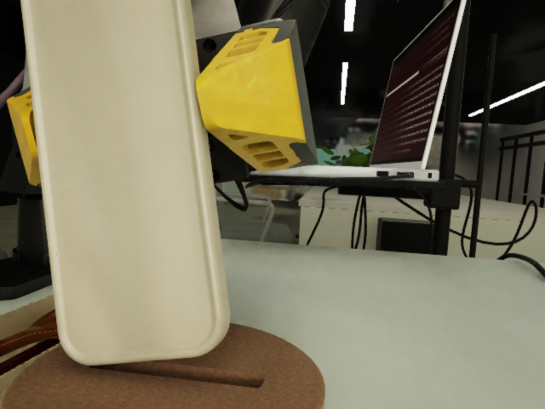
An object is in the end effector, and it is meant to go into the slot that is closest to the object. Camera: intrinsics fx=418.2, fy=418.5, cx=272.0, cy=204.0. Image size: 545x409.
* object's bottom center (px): [146, 360]
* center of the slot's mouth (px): [177, 371]
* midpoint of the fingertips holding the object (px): [114, 117]
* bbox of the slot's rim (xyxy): [86, 355, 266, 388]
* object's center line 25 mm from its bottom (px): [136, 279]
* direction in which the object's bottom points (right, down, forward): [0.13, 0.99, -0.04]
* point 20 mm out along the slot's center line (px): [179, 309]
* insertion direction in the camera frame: [-0.06, 1.00, 0.08]
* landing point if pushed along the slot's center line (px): [145, 375]
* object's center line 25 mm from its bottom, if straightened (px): [148, 280]
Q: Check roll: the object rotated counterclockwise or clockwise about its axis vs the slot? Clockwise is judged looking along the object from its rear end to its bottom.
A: clockwise
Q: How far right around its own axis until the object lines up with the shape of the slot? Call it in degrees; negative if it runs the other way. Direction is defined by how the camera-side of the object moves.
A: 2.8
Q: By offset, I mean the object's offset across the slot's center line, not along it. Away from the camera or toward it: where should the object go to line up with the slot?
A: Away from it
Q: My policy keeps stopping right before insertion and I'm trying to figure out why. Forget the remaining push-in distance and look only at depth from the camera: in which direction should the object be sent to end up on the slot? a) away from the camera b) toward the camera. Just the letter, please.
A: a
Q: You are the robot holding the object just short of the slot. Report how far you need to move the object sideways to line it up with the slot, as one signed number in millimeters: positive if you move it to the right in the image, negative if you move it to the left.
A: +9.5 mm
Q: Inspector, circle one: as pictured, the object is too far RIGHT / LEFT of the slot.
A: Left
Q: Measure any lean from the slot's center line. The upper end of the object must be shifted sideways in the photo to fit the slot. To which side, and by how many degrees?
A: Right, 8.9°
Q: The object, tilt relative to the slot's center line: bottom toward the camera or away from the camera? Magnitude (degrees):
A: toward, 9.1°
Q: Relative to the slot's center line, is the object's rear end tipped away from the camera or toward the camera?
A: away
